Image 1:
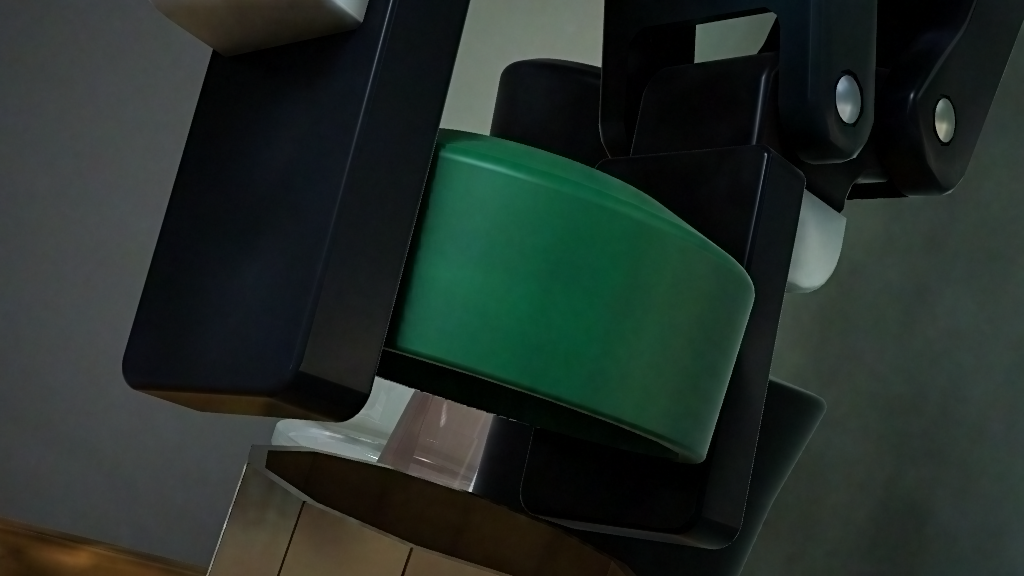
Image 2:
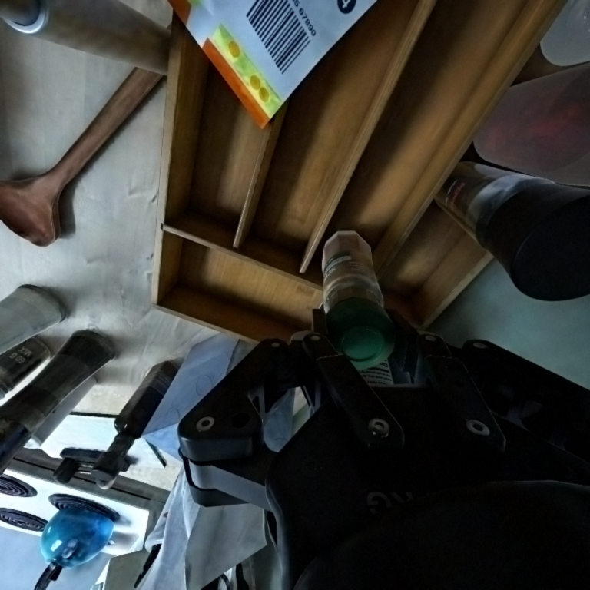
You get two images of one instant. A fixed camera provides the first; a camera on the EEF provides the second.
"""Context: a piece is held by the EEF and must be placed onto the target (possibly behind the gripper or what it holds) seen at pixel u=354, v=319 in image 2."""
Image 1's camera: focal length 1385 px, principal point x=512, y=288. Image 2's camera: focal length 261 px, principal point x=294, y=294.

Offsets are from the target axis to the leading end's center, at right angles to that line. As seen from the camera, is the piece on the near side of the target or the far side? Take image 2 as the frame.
near
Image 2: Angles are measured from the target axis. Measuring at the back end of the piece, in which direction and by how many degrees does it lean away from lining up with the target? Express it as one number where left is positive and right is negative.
-6°
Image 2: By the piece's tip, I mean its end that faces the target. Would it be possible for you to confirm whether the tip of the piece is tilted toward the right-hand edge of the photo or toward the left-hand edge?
It is tilted toward the left-hand edge.
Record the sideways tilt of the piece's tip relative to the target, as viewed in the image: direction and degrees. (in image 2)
Left, 6°
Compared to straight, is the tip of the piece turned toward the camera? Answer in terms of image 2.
No
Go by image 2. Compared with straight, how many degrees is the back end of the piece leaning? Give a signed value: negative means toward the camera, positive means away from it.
-6°
